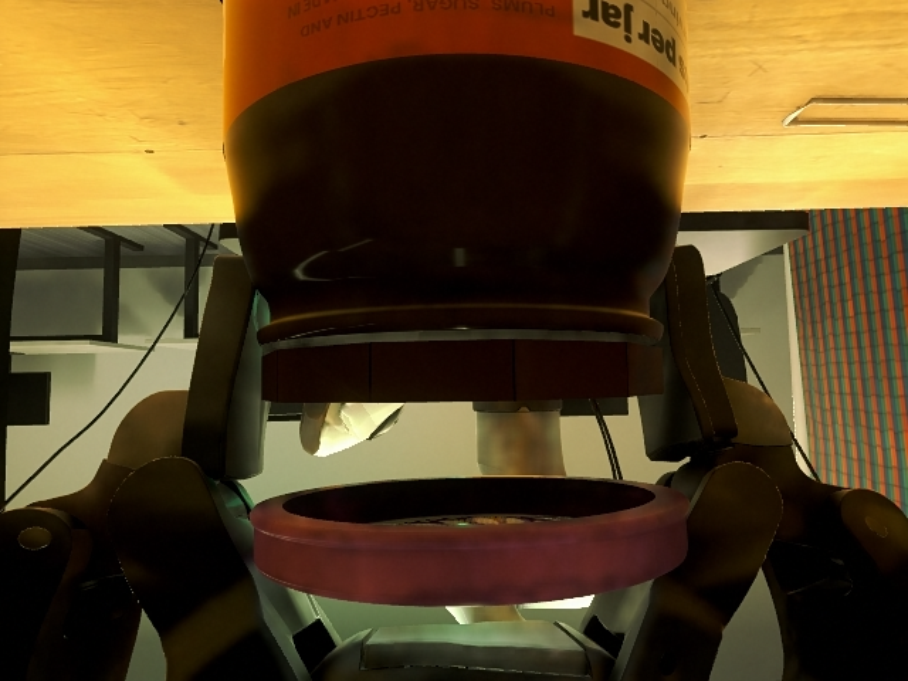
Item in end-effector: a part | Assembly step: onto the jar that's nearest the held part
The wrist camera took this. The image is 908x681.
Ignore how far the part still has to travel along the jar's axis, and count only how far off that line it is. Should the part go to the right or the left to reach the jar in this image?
The left
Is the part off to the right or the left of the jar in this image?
The right
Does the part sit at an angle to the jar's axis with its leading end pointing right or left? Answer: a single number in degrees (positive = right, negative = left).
-1
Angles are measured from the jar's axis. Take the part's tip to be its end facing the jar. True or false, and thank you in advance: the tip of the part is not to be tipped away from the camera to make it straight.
True
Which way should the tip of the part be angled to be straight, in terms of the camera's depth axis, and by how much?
Toward the camera, 4°
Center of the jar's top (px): [460, 396]
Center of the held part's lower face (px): [467, 494]
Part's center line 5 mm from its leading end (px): [468, 525]
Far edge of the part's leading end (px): [466, 475]
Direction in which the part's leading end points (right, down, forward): [-0.03, -0.99, 0.14]
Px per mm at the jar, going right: 6.3
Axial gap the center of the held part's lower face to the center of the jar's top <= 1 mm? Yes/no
No
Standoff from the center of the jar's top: 1.59 cm
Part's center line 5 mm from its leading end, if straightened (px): [468, 525]
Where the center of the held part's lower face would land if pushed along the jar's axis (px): [465, 395]
